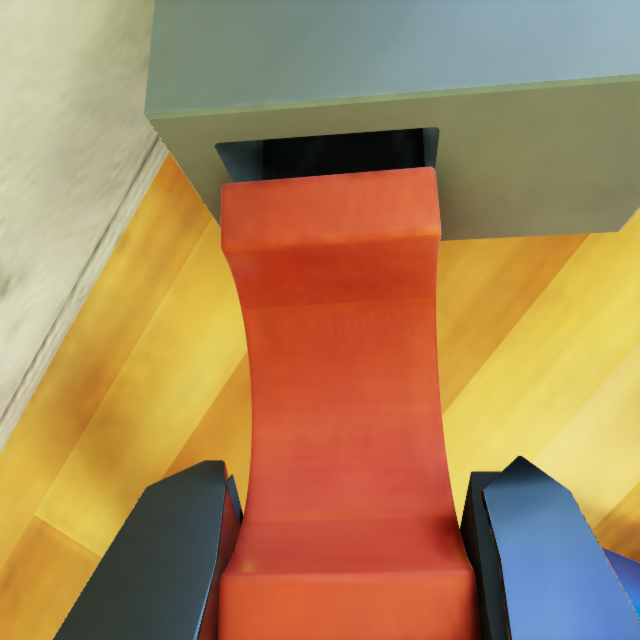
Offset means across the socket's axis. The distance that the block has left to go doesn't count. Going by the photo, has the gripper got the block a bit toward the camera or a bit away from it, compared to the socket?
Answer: A bit away from the camera, 2.7 mm.
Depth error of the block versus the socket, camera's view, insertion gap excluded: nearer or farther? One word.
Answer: farther
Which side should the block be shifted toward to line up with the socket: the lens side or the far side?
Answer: the lens side
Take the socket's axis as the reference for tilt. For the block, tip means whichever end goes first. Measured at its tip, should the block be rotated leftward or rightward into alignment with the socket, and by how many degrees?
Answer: Rightward, 2°
